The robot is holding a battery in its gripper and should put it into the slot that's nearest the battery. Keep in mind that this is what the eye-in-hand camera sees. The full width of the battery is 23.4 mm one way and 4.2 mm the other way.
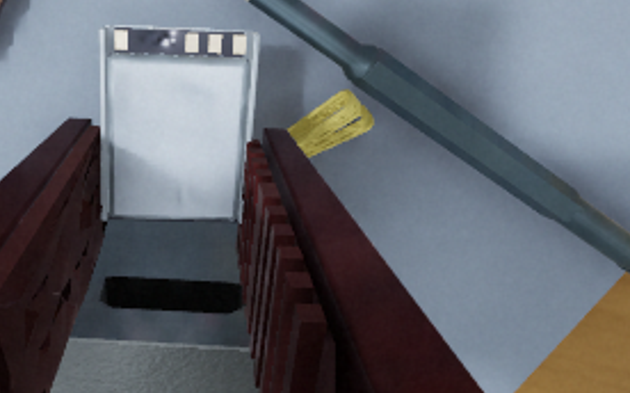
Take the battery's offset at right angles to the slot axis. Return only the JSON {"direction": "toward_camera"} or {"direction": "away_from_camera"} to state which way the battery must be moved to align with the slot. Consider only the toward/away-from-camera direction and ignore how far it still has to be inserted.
{"direction": "away_from_camera"}

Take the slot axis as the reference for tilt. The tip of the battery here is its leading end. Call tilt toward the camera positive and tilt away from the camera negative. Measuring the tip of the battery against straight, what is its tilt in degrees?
+8.6°

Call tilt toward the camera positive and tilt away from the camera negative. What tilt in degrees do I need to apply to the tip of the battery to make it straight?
-8.6°

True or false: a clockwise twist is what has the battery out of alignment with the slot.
False

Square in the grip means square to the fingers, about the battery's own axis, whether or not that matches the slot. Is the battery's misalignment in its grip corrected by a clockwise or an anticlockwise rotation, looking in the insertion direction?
Clockwise
